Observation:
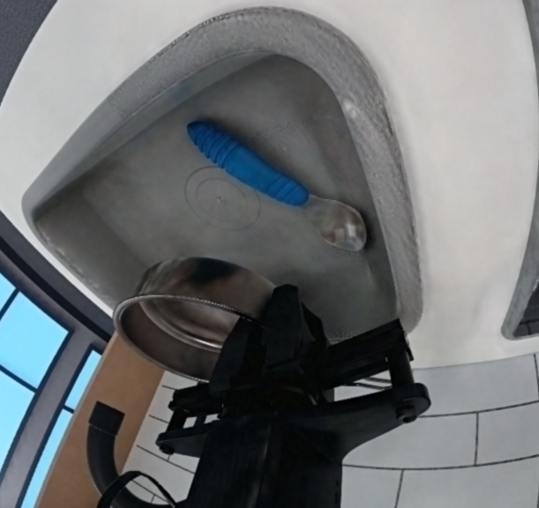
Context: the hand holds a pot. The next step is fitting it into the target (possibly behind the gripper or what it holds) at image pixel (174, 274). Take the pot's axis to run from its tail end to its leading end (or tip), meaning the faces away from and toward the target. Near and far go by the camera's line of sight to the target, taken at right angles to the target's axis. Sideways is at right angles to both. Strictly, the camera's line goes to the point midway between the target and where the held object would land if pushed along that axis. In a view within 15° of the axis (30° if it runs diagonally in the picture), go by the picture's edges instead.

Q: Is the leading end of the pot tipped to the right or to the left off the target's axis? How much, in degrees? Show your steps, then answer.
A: Leading end at x=215, y=308
30 mm back along its center line: x=202, y=356
If it were straight, that would be at x=196, y=356
The difference has a component of 5.4 px to the right
At about 1.97 px/mm, that's 5.4 / 1.97 = 2.7 mm
Its tail end leans asin(2.7 / 30) = 5° that way, so its leading end points to the left
So: 5 deg left

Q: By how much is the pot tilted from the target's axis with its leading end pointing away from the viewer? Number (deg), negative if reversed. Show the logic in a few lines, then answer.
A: Leading end at x=215, y=308
30 mm back along its center line: x=202, y=356
If it were straight, that would be at x=196, y=356
The difference has a component of 1.9 px toward the viewer
At about 0.58 px/mm, that's 1.9 / 0.58 = 3.3 mm
Its tail end leans asin(3.3 / 30) = 6° that way, so its leading end points away from the viewer
So: 6

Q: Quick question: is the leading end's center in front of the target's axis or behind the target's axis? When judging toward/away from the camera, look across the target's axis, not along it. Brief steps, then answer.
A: Leading end at x=215, y=308, target at x=174, y=274
Gap along the axis ≈ 6.7 mm
Pushed straight in, it lands at x=219, y=298
Its miss has a component of 1.7 px away from the viewer
Scale that way ≈ 0.85 px/mm
Offset = 1.7 / 0.85 = 2.0 mm
So: behind
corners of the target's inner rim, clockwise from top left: x=20, y=218, x=302, y=9, x=407, y=341, x=150, y=338
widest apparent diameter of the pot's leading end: 151 px
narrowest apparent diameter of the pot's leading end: 83 px
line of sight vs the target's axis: 61 deg
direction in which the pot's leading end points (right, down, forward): [0.16, -0.70, 0.69]
